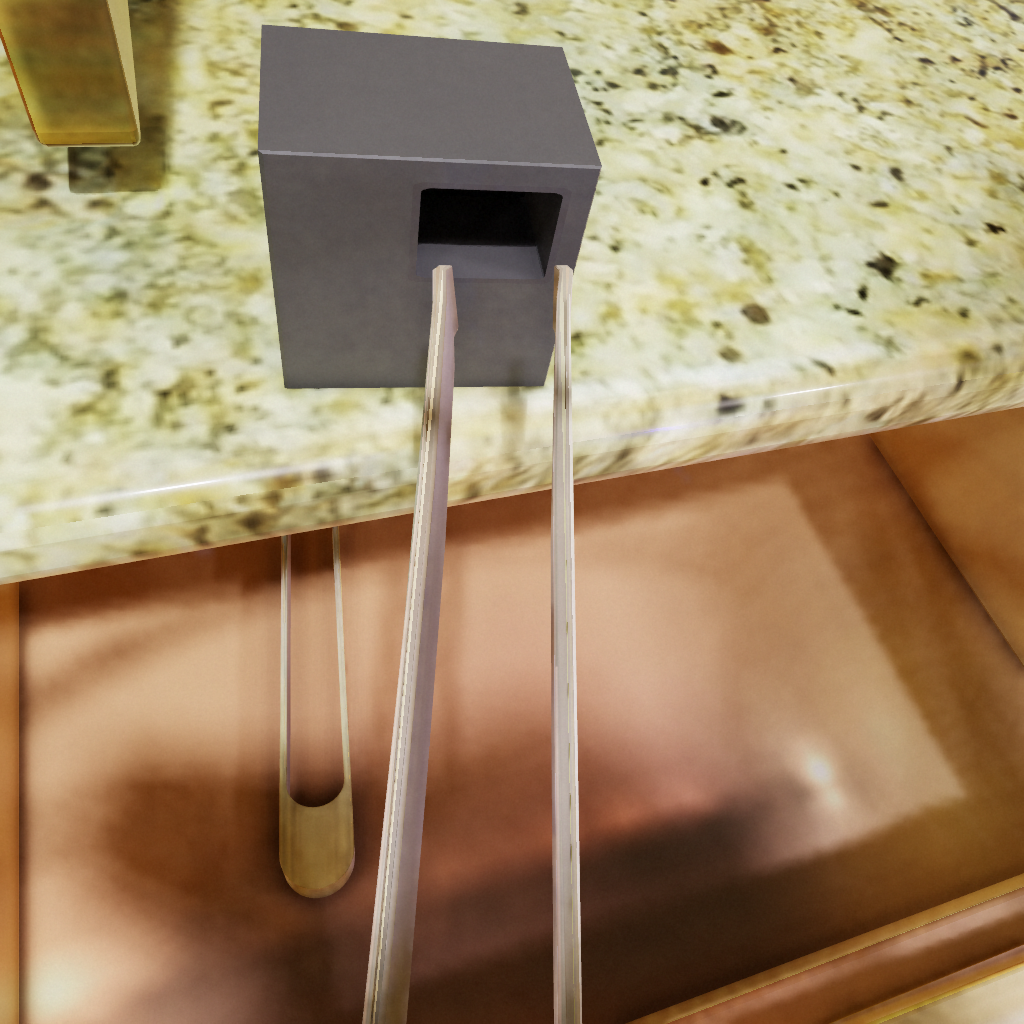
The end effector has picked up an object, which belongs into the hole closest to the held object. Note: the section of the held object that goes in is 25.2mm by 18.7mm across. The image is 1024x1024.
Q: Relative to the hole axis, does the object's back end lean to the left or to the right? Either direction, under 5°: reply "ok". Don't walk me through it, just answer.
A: left

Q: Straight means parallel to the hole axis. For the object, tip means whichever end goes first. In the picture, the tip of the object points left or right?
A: right

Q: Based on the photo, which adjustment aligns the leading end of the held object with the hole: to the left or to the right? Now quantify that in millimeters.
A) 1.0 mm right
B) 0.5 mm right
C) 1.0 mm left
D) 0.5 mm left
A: C

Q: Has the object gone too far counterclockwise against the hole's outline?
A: Yes

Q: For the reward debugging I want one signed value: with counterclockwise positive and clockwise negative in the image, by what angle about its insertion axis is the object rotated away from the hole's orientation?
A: 9.8°

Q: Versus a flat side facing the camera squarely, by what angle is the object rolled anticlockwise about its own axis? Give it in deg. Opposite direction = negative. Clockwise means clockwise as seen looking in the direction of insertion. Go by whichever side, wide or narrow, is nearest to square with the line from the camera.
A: +3.3

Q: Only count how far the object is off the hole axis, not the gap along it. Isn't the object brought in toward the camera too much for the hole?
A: Yes
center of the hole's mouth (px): (486, 236)
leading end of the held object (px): (504, 298)
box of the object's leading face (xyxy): [434, 261, 571, 331]
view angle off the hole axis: 39.3°
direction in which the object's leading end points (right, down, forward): [0.02, -0.85, 0.52]
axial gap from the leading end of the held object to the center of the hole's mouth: 23.0 mm
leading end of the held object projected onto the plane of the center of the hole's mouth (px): (488, 219)
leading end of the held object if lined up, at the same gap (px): (502, 314)
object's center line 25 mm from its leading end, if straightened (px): (524, 398)
